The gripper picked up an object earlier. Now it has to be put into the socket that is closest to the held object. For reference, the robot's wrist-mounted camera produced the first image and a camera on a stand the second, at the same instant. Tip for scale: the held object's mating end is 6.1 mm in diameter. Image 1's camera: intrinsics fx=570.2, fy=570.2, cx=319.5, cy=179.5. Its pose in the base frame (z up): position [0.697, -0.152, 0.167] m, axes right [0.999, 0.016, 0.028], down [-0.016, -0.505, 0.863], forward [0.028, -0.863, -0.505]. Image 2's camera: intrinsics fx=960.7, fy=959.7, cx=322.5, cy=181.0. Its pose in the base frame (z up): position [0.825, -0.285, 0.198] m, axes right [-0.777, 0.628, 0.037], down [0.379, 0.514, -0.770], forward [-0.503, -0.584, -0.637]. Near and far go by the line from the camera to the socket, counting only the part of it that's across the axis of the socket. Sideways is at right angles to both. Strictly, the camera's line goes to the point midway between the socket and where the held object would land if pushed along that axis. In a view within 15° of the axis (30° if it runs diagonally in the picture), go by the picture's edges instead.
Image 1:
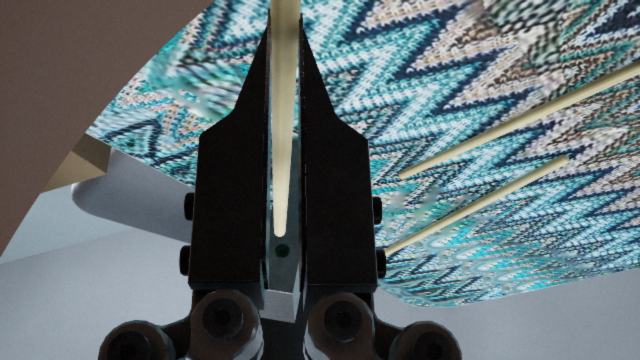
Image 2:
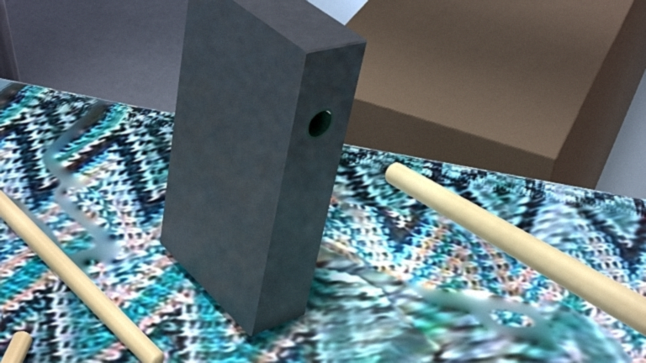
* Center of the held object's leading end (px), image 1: x=279, y=231
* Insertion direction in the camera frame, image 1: [-0.02, 0.51, 0.86]
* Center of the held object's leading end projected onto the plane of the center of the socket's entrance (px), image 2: x=320, y=117
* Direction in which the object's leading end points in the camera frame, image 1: [-0.07, 0.33, 0.94]
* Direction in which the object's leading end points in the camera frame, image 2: [-0.58, -0.37, 0.72]
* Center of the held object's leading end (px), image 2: x=391, y=171

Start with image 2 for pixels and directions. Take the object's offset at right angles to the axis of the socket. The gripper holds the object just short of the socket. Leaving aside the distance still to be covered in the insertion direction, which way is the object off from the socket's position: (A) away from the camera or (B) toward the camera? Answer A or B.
B
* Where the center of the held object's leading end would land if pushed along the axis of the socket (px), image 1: x=282, y=254
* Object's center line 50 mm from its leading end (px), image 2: x=533, y=252
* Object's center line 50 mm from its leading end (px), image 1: x=280, y=204

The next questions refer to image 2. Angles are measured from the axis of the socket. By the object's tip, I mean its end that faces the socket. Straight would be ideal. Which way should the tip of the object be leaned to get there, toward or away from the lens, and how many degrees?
Toward the lens, 11°

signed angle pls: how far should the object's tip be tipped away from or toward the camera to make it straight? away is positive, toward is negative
-11°
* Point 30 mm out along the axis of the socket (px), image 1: x=279, y=227
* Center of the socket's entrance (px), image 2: x=320, y=123
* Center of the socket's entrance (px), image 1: x=282, y=250

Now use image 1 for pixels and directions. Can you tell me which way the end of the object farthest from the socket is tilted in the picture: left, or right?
Right

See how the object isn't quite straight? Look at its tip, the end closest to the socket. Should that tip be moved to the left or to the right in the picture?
Right
